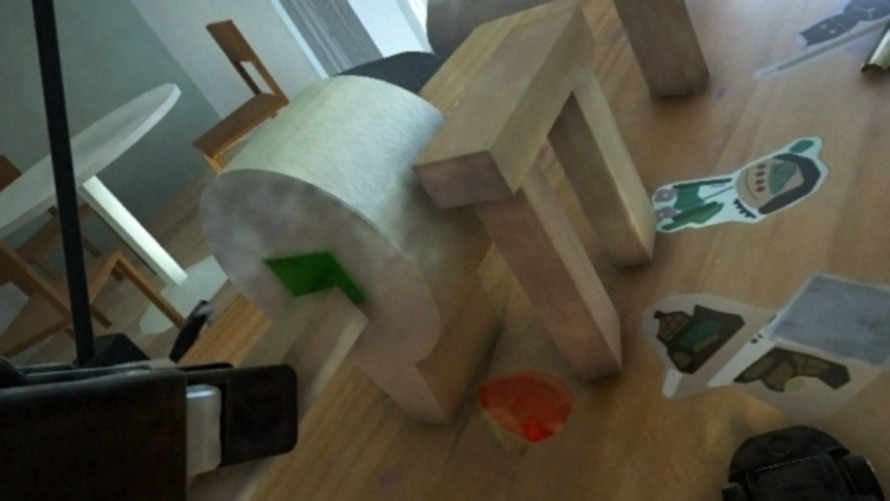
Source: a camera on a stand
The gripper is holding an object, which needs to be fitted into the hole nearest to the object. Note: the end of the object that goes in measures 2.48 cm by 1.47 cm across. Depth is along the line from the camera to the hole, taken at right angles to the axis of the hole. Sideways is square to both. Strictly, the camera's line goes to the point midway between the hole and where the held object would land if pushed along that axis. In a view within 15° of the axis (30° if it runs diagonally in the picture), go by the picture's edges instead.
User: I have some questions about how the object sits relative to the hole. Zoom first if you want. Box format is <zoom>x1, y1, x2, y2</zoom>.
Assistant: <zoom>70, 50, 510, 490</zoom>
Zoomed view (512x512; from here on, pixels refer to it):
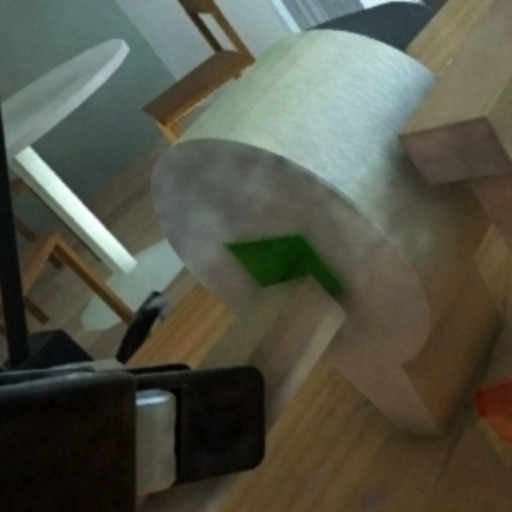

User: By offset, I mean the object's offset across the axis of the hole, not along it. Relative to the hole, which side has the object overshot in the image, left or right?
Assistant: Right

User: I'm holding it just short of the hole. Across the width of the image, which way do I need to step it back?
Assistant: To the left.

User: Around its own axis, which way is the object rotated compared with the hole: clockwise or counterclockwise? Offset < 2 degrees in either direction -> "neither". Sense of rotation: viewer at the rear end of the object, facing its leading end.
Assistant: Counterclockwise

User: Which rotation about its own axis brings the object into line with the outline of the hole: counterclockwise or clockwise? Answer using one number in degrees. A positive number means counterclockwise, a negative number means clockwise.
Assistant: -8

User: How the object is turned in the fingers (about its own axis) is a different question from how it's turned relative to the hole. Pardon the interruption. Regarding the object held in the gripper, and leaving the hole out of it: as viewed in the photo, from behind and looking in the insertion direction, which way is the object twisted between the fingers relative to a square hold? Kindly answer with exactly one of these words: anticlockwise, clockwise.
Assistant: anticlockwise

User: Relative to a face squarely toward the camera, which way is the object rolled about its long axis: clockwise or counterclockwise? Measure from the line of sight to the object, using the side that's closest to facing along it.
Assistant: Clockwise

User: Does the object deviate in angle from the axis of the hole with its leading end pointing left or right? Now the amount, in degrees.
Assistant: 0 degrees

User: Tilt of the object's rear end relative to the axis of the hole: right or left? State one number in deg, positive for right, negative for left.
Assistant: 0

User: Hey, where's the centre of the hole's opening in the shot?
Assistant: (284, 267)

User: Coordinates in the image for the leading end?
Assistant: (301, 300)

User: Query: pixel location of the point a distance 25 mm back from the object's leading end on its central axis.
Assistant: (246, 378)

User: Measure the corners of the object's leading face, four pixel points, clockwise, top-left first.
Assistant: (256, 288), (311, 273), (349, 313), (293, 325)

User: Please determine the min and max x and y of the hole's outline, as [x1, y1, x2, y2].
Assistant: [226, 234, 345, 296]

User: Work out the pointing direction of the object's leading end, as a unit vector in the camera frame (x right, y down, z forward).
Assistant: [0.42, -0.68, 0.60]

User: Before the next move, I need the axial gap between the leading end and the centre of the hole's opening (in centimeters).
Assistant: 0.4 cm

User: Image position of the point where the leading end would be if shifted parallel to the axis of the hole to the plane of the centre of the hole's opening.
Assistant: (309, 289)
